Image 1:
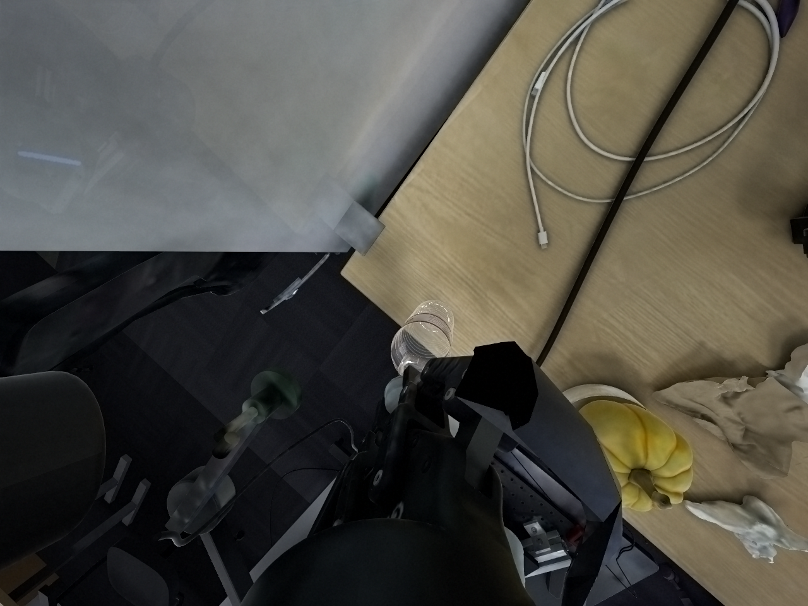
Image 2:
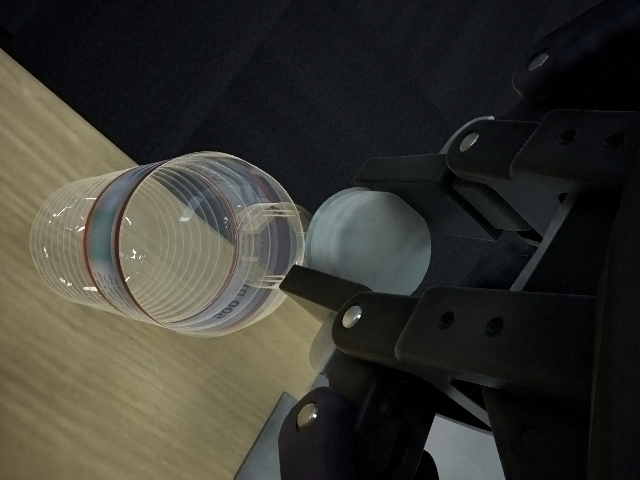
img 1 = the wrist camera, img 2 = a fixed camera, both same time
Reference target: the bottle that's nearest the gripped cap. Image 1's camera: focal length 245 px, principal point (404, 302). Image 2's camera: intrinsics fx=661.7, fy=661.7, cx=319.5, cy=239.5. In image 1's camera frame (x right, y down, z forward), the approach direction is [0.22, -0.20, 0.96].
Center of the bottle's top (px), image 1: (411, 372)
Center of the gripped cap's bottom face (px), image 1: (404, 393)
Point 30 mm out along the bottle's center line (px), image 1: (404, 391)
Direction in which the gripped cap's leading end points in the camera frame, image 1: [0.01, -0.15, 0.99]
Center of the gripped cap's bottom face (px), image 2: (359, 246)
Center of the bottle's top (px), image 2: (287, 246)
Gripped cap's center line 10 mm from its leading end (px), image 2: (379, 249)
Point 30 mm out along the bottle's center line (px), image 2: (352, 247)
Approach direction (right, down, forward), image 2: [-0.58, -0.01, 0.81]
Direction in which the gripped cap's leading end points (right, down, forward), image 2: [-0.40, -0.06, 0.91]
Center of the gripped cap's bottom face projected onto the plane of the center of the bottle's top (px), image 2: (286, 245)
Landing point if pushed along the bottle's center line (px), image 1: (412, 372)
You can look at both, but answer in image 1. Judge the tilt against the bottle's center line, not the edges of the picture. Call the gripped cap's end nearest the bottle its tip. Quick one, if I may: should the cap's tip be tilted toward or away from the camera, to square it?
Toward
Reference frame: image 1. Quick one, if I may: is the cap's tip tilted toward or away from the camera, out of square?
Away
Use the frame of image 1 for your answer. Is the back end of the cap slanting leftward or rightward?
It slants rightward.
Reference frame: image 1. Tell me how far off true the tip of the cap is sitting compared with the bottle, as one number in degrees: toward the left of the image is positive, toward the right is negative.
10°
